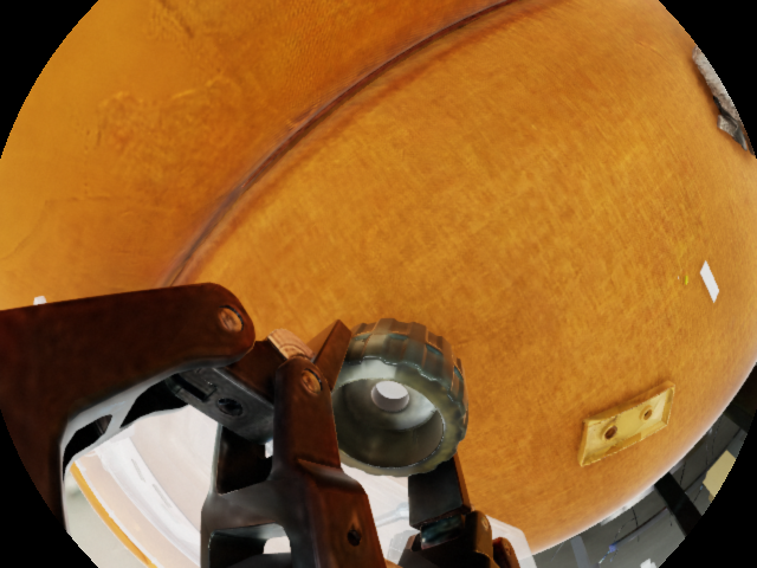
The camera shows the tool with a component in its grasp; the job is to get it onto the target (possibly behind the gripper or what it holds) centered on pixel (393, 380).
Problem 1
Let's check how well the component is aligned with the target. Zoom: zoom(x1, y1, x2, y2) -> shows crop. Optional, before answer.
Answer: zoom(270, 280, 460, 470)
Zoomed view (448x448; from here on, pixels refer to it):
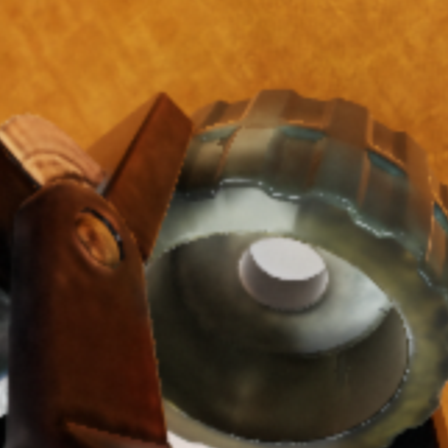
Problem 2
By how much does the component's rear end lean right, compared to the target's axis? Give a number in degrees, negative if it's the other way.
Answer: 1
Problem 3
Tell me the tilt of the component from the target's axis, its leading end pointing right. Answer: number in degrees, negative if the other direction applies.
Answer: -1
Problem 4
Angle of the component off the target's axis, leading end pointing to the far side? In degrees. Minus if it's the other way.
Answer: -4
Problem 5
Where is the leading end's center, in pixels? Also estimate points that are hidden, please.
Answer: [291, 244]
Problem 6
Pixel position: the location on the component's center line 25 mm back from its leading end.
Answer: [266, 332]
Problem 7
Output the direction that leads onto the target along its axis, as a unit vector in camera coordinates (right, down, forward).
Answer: [0.19, -0.14, 0.97]
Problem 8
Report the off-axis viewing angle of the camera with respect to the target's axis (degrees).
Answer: 29°
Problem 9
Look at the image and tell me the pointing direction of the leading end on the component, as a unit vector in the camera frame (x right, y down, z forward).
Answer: [0.19, -0.21, 0.96]
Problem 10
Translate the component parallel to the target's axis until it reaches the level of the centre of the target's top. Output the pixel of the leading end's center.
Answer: [292, 238]
